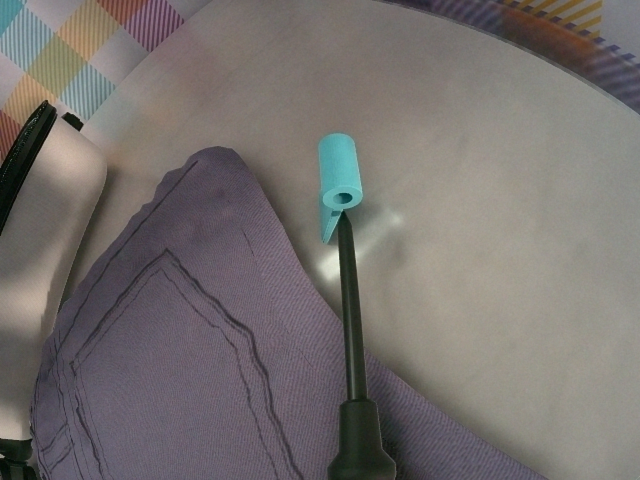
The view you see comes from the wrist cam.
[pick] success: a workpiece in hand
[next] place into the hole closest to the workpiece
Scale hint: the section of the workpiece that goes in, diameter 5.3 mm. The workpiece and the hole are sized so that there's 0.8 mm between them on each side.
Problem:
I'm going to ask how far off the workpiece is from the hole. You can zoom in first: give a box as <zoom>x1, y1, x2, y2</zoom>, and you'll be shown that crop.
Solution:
<zoom>280, 150, 410, 280</zoom>
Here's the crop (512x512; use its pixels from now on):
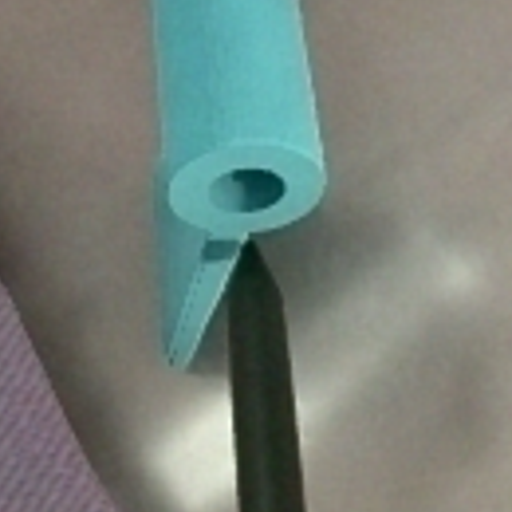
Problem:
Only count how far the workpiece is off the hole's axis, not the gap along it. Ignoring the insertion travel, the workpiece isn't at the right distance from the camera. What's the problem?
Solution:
It's too far from the camera.
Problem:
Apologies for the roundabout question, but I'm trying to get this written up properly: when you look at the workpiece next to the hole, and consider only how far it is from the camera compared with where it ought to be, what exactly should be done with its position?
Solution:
Move it closer to the camera
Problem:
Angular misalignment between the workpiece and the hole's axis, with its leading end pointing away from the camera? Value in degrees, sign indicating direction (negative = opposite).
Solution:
+12
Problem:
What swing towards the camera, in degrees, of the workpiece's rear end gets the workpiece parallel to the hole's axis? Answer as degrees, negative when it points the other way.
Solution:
-12
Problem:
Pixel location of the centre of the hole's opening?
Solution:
(246, 191)
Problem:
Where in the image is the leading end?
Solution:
(249, 245)
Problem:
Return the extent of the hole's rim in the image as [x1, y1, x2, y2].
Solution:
[206, 168, 285, 213]
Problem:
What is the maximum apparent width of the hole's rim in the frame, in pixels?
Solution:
79 px
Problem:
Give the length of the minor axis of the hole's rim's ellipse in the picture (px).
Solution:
44 px
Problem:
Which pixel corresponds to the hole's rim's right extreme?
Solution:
(286, 187)
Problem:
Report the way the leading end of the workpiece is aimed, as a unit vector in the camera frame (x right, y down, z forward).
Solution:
[-0.02, -0.78, 0.63]
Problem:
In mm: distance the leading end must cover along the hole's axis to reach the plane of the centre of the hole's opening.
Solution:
0.3 mm
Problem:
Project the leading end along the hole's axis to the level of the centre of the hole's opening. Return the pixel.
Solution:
(248, 243)
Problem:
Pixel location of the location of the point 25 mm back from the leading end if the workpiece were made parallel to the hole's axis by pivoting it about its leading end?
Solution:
(274, 503)
